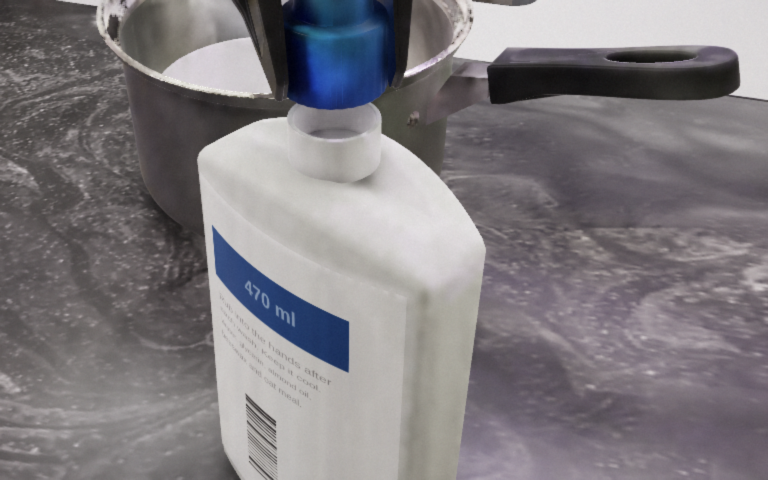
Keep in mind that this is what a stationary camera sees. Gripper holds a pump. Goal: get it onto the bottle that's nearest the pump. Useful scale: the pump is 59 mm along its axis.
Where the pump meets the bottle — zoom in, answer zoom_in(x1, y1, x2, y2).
zoom_in(230, 0, 450, 220)
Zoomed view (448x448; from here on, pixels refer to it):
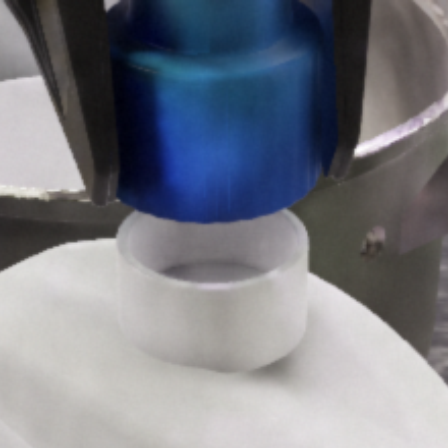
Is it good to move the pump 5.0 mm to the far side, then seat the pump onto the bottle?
No. That move goes the wrong way. Shift the pump 5.0 mm to the near side. Then guide it straight on.
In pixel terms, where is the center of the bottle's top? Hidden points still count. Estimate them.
(212, 236)
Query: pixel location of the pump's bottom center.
(210, 171)
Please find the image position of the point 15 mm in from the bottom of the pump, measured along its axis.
(209, 70)
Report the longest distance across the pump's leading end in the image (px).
222
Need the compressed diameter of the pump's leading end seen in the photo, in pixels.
106
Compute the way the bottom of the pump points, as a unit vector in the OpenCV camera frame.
[-0.02, 0.80, 0.60]
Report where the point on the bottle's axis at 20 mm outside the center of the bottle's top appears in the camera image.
(211, 104)
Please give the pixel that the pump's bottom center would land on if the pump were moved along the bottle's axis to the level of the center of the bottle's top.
(210, 218)
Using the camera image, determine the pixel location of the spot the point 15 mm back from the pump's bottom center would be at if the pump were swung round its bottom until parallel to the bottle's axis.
(209, 71)
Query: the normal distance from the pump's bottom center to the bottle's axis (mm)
5.0
